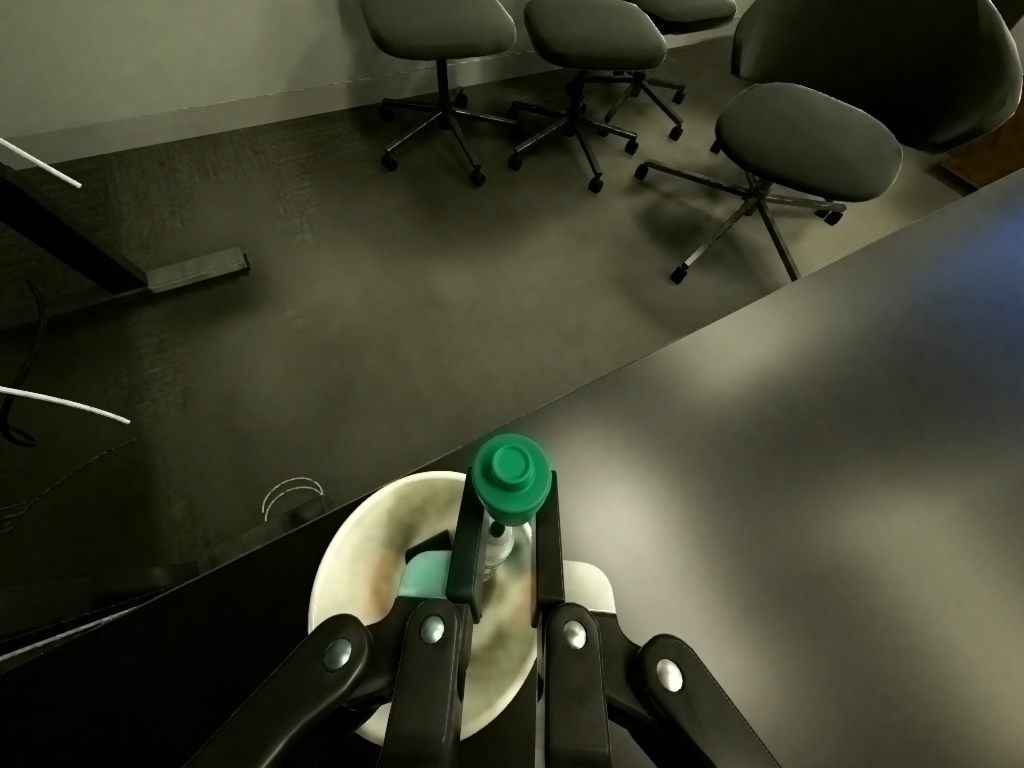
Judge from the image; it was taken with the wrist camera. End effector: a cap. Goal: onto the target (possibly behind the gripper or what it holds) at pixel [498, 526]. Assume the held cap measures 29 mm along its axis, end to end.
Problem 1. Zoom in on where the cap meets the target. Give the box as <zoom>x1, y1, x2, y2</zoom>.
<zoom>460, 450, 560, 550</zoom>
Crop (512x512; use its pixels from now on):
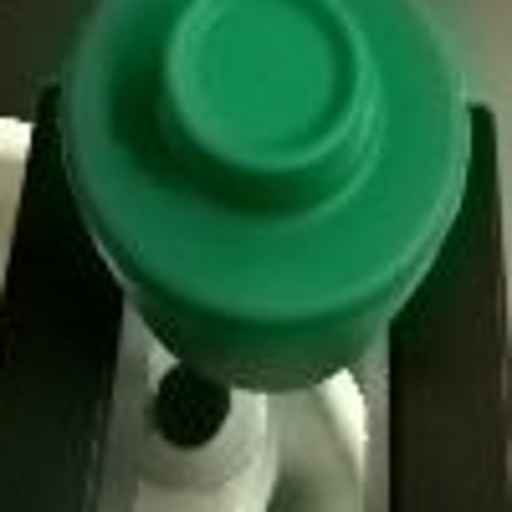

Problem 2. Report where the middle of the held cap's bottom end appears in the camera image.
(260, 237)

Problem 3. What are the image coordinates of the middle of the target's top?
(198, 392)

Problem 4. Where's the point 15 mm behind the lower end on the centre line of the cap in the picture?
(262, 151)

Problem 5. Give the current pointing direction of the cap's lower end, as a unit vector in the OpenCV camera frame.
[-0.01, 0.55, 0.83]

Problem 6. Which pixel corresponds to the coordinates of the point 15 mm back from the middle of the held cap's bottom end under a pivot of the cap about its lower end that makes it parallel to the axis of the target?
(286, 191)

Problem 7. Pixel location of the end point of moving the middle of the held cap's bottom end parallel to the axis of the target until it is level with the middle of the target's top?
(230, 294)

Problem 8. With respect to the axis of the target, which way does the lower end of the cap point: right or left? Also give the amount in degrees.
4 degrees right

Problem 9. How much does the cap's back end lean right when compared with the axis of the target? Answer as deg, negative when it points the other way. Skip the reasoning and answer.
-4

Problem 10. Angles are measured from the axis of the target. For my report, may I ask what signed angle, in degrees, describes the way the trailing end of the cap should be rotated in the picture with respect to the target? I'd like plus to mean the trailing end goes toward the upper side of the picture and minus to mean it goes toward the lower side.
-7°

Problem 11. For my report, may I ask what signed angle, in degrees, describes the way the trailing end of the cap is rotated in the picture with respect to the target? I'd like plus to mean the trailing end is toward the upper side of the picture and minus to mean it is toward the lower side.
+7°

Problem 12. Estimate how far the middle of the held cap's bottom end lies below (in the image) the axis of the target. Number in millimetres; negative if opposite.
-6.3

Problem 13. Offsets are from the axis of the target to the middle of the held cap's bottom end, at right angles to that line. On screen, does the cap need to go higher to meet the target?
No
